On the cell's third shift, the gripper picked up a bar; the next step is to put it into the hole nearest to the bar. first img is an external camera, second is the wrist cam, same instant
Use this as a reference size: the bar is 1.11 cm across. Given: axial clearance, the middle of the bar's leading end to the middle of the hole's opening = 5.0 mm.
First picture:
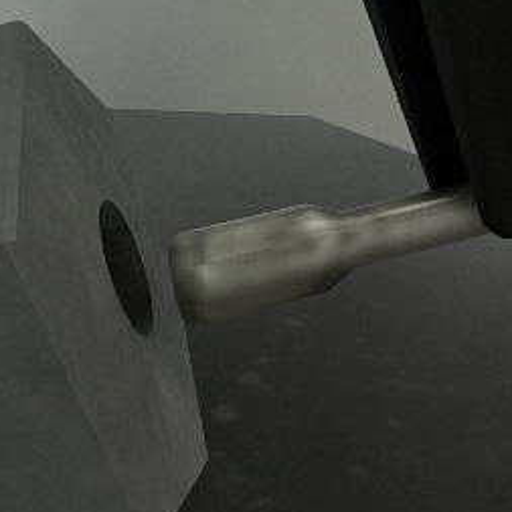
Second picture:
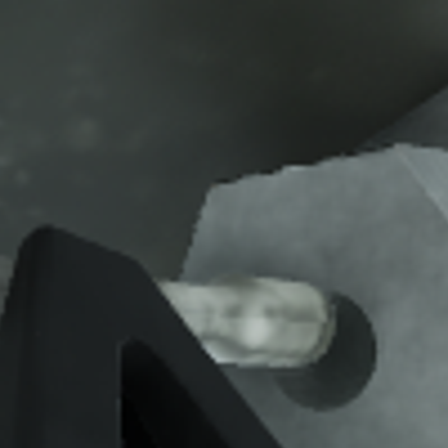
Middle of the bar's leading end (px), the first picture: (175, 282)
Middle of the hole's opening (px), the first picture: (127, 267)
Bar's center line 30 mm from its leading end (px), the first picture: (413, 223)
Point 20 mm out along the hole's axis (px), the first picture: (287, 211)
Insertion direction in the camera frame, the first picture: [-0.93, 0.31, -0.18]
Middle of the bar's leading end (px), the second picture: (304, 324)
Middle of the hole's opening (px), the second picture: (320, 350)
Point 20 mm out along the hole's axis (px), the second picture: (238, 360)
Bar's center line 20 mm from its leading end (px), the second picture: (210, 316)
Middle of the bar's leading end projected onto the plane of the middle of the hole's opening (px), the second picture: (323, 322)
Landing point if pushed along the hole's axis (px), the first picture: (133, 297)
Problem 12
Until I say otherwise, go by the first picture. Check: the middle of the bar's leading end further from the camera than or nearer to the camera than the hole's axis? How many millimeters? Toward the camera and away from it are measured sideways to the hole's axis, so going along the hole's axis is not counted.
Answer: Nearer, 1.4 mm
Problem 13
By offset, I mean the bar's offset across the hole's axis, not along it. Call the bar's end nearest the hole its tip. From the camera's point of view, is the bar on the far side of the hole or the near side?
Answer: The near side
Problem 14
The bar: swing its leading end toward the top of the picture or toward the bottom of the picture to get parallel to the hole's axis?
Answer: Down
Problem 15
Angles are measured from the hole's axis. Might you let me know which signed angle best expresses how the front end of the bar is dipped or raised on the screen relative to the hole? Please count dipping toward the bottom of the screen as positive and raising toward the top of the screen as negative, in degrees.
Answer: -5.9°
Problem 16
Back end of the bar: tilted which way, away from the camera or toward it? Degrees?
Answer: Away from the camera, 2.1°
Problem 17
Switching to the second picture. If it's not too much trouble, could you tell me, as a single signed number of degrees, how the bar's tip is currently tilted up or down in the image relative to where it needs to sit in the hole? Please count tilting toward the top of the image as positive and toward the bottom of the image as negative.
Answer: -5.6°
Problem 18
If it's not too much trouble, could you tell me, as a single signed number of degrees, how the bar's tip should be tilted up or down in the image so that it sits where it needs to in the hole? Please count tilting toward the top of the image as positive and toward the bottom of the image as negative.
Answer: +5.6°
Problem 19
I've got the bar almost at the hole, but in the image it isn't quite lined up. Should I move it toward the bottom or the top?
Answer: bottom
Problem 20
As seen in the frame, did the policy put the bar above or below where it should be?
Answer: Above
